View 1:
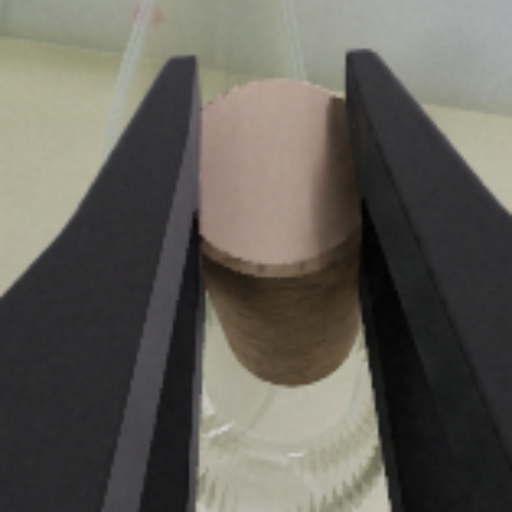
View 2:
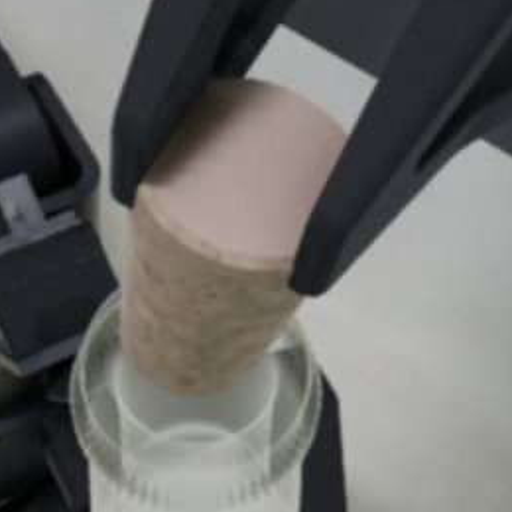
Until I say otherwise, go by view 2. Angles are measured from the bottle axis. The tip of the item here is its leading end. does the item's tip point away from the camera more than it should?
no
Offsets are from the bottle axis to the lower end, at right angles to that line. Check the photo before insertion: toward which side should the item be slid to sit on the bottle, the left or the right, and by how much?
The right, 1 mm
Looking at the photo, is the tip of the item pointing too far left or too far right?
It's pointing too far left.
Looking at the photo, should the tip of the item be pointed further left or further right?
It should be pointed further right.
